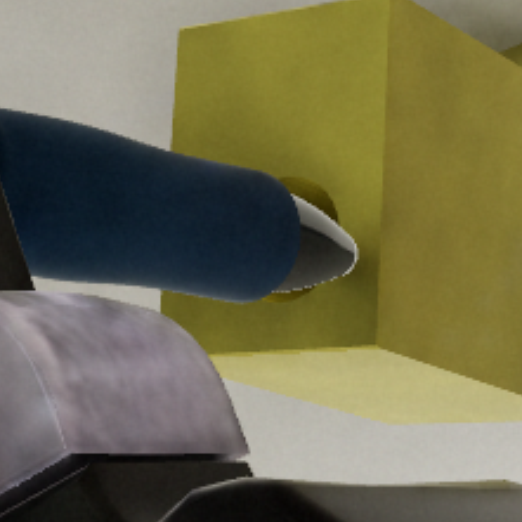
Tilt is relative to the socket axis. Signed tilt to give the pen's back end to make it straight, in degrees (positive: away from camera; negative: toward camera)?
+3°

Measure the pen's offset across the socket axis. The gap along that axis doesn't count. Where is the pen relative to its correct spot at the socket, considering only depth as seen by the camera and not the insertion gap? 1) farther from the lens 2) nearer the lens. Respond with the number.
2

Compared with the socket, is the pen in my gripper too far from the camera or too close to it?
It's too close to the camera.

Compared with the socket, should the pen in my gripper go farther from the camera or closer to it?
It should go farther from the camera.

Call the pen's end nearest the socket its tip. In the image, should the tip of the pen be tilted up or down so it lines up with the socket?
down

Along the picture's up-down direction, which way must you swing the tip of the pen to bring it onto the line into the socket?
Downward
